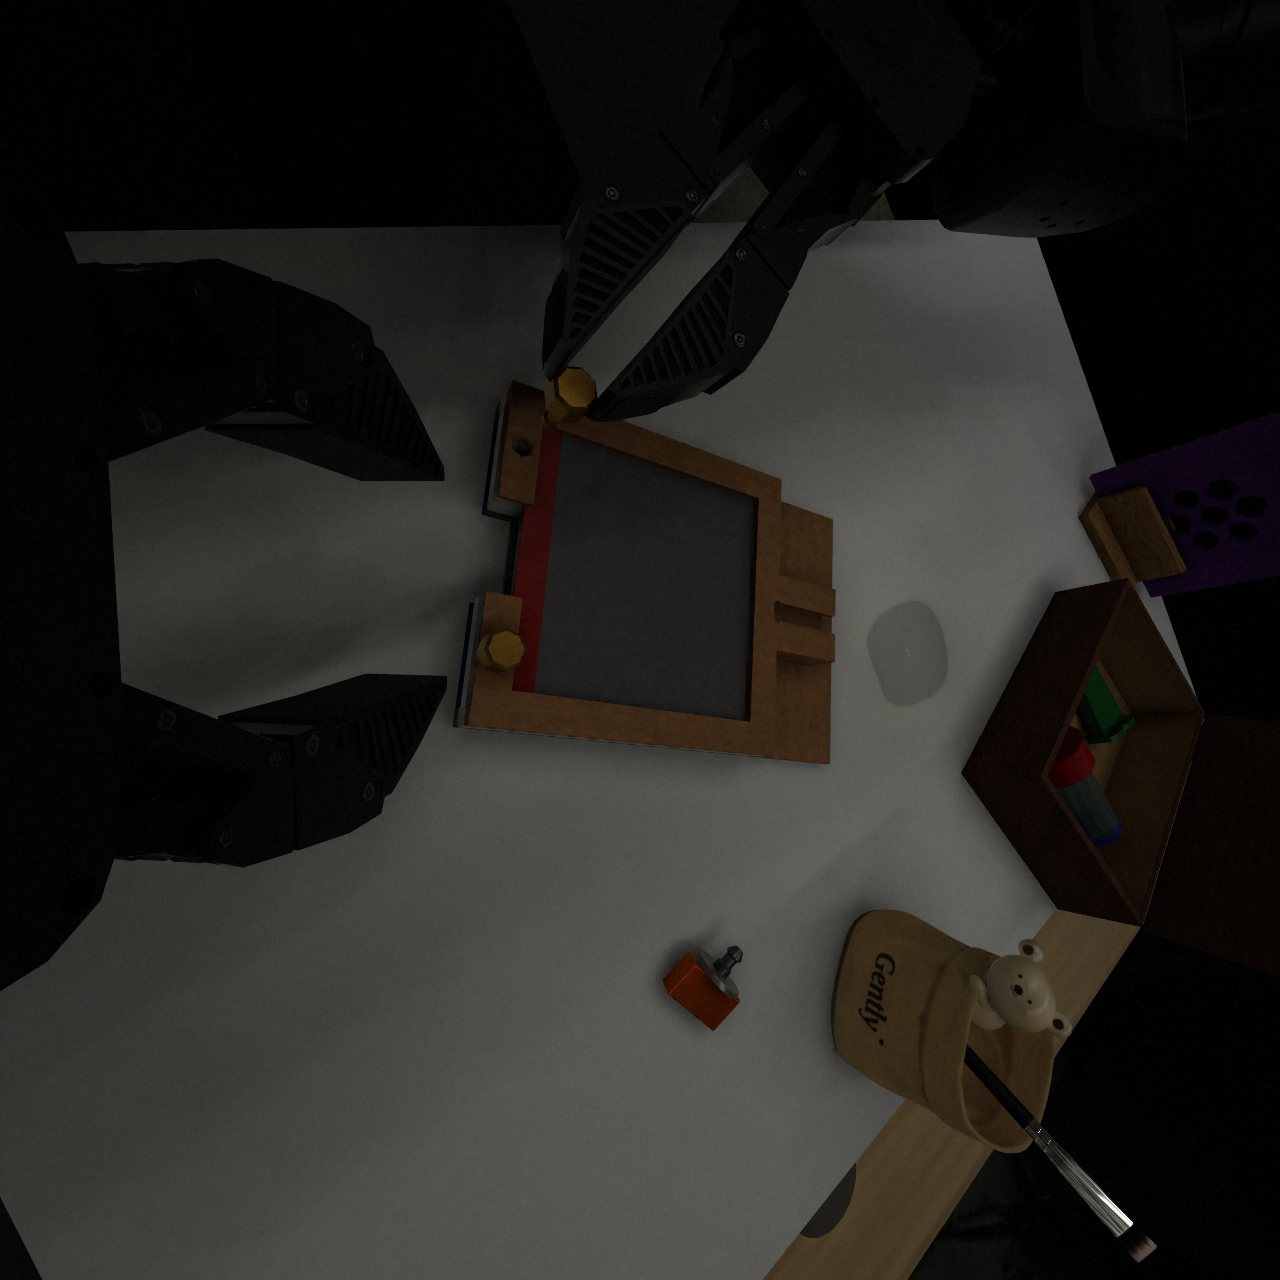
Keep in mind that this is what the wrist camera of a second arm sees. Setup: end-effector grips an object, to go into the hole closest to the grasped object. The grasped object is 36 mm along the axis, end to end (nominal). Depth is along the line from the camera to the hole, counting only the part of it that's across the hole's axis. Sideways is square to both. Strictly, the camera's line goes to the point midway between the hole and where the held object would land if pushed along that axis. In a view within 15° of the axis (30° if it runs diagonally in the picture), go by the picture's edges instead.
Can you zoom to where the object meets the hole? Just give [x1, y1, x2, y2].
[470, 380, 600, 510]
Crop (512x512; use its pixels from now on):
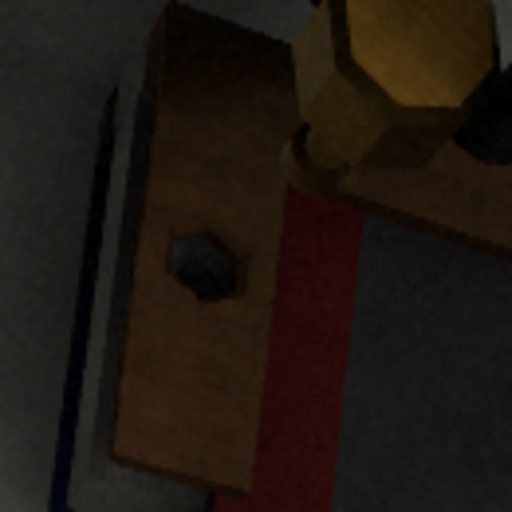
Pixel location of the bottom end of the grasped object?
(300, 178)
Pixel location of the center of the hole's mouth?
(207, 260)
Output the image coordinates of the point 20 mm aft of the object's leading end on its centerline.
(361, 103)
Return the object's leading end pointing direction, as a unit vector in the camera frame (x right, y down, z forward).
[-0.41, 0.03, 0.91]
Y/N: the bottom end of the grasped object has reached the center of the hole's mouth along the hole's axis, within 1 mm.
No
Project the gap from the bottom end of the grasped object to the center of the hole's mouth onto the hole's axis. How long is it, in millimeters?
22.3 mm
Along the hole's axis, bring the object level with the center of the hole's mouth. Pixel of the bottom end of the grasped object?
(224, 271)
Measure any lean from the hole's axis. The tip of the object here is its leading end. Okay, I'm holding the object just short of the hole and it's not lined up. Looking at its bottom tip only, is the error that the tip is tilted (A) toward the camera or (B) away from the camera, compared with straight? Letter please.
B
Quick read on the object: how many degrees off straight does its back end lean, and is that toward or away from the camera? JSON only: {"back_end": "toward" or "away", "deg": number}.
{"back_end": "toward", "deg": 8}
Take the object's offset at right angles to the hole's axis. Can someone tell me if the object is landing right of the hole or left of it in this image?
It's landing right of it.
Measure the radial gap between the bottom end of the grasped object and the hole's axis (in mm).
2.0
